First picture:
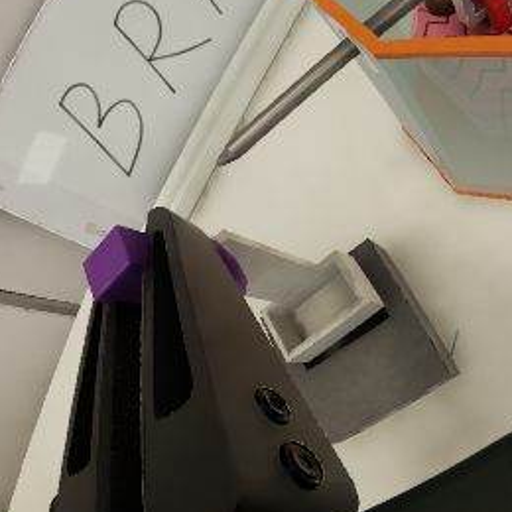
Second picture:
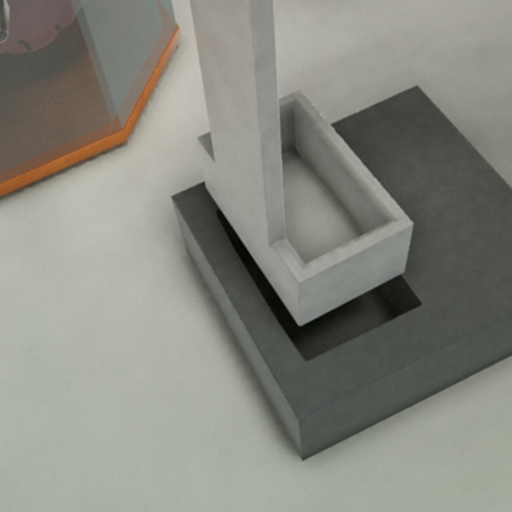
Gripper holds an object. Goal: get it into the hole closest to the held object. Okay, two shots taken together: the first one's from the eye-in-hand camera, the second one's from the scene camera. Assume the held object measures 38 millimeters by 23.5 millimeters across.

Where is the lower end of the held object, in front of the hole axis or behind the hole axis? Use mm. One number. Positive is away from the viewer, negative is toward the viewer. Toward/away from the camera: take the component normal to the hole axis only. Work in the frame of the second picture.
+2.5
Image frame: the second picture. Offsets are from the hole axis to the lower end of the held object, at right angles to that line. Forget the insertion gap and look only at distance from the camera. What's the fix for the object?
Move it toward the camera.
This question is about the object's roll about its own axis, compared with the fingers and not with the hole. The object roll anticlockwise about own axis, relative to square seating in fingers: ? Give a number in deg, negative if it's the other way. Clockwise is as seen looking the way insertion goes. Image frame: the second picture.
+1.0
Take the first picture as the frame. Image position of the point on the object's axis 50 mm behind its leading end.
(257, 296)
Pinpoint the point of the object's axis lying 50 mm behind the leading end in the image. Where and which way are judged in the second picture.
(296, 34)
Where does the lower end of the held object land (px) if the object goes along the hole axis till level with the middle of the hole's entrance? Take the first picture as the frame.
(337, 312)
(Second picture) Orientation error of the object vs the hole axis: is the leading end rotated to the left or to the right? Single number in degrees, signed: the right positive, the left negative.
-1.3
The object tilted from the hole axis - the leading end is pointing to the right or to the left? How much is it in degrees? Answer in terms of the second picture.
left, 1.3°
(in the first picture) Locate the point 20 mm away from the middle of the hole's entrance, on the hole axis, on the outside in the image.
(309, 312)
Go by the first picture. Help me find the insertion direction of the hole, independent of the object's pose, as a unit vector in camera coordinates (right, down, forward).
[0.59, 0.21, 0.78]
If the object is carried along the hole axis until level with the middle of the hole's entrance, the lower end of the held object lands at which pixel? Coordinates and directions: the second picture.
(301, 245)
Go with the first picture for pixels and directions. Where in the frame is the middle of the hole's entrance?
(332, 317)
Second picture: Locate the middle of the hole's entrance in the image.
(311, 255)
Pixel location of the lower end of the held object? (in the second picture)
(300, 227)
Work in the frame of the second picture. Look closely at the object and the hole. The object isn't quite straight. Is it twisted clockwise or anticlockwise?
anticlockwise
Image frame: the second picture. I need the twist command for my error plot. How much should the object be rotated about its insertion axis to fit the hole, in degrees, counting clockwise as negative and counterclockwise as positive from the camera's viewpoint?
-2.3°
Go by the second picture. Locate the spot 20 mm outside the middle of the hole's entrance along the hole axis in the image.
(308, 196)
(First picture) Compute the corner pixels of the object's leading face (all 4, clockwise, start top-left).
(281, 314), (352, 257), (385, 305), (307, 362)
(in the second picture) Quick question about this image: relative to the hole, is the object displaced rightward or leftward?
It's displaced leftward.
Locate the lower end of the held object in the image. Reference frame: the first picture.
(330, 310)
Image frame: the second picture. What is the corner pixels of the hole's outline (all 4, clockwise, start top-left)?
(212, 212), (318, 163), (422, 304), (302, 363)
